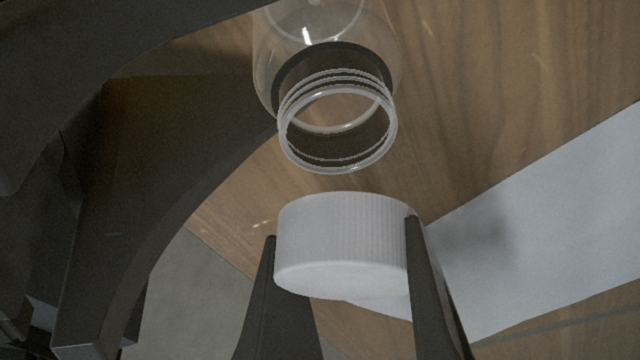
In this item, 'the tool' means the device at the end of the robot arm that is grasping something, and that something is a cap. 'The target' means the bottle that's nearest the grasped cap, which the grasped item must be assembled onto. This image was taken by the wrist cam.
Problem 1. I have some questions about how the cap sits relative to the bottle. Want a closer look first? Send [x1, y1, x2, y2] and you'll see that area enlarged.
[200, 0, 500, 300]
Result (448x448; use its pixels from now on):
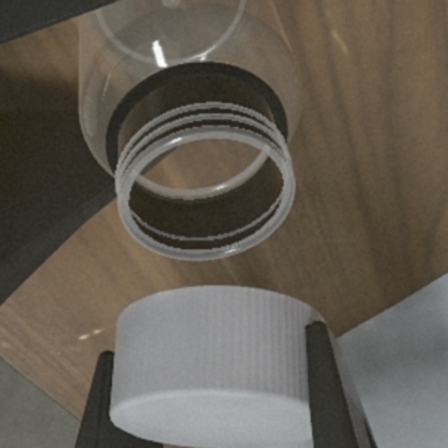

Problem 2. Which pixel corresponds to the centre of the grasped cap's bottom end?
(215, 325)

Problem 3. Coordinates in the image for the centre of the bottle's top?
(207, 203)

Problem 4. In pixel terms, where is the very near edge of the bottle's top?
(196, 131)

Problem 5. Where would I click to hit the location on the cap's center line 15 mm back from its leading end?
(213, 407)

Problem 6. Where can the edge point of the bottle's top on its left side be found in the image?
(118, 218)

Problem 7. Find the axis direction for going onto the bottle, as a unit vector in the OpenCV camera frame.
[-0.09, -0.75, 0.65]

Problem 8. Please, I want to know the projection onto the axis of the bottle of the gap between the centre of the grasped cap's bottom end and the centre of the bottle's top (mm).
18.2 mm

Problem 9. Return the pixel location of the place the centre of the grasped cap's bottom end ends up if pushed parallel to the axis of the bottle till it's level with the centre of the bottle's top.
(203, 251)

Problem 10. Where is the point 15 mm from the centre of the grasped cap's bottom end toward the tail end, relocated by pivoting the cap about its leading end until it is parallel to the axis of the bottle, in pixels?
(226, 398)

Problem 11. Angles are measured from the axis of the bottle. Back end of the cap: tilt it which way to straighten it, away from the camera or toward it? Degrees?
Toward the camera, 13°

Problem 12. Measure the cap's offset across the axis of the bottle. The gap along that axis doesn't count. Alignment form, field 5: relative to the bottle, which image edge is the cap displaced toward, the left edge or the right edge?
Left edge

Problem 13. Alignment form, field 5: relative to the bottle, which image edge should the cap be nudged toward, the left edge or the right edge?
Right edge

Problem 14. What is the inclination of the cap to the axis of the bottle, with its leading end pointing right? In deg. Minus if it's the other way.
+9

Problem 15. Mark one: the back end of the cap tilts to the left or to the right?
left

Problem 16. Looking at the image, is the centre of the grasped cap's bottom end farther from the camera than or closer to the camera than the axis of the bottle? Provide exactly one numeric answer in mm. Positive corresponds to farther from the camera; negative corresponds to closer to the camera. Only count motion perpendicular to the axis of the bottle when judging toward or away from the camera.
+12.7

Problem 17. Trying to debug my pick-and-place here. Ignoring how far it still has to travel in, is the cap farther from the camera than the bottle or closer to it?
Farther

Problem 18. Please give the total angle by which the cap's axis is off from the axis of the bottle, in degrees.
16°
